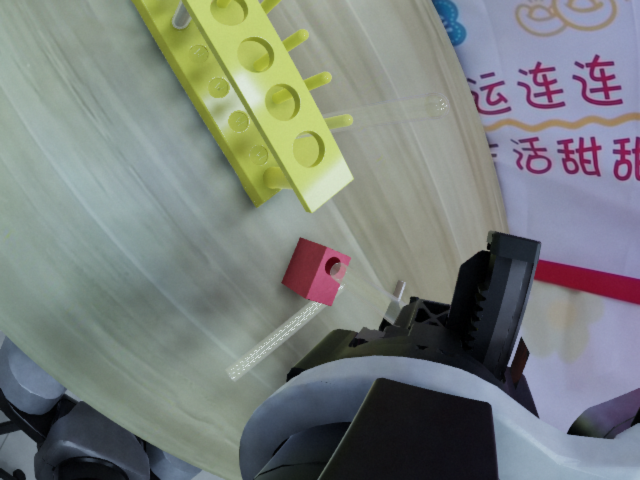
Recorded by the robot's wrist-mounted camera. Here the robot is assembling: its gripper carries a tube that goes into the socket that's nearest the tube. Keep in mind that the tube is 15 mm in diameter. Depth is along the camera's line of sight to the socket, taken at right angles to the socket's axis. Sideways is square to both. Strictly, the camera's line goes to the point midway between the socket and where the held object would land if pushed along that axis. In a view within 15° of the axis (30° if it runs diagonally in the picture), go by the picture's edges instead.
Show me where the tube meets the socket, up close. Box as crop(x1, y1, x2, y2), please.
crop(300, 230, 400, 330)
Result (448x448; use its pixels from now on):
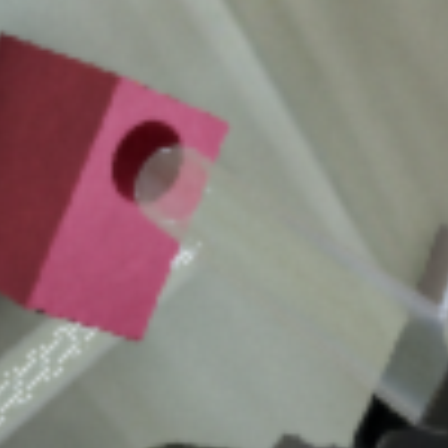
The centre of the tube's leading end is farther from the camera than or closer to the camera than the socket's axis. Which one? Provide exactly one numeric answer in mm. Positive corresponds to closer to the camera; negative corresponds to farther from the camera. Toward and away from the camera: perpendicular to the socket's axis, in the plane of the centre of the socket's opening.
0.9
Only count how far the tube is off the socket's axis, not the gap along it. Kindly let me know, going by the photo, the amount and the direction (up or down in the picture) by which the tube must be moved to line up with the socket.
Up, 2.0 mm
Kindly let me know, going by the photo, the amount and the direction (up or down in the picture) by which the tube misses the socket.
Down, 2.0 mm
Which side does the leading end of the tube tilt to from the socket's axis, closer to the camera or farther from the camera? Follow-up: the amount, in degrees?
14 degrees farther
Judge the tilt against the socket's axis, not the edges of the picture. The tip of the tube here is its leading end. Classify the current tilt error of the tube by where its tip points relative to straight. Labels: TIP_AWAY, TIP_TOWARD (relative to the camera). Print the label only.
TIP_AWAY
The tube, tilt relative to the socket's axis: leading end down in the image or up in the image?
Up
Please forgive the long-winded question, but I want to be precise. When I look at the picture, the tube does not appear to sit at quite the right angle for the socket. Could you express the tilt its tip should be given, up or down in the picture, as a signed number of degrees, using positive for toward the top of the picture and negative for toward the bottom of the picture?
-5°
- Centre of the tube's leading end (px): [173, 185]
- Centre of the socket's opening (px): [147, 162]
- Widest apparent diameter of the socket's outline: 87 px
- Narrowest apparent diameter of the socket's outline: 68 px
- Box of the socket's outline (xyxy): [111, 120, 182, 204]
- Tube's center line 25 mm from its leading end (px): [228, 224]
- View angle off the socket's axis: 38 degrees
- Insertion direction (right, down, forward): [-0.54, -0.18, 0.82]
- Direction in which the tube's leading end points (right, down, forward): [-0.31, -0.17, 0.94]
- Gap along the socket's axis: 10.7 mm
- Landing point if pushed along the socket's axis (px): [140, 170]
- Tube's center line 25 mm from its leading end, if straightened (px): [260, 224]
